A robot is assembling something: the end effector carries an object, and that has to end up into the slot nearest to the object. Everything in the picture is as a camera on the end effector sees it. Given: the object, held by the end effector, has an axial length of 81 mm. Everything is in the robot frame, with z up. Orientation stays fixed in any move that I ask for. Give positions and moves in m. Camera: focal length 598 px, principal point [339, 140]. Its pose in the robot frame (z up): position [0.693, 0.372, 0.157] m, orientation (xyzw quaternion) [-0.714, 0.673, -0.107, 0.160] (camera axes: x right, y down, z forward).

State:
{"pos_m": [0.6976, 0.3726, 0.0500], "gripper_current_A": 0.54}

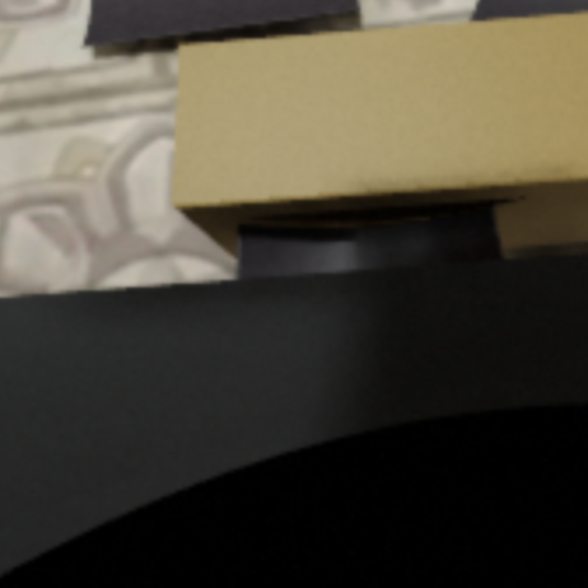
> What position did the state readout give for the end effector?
[0.6976, 0.3726, 0.0500]
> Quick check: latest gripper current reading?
0.54 A
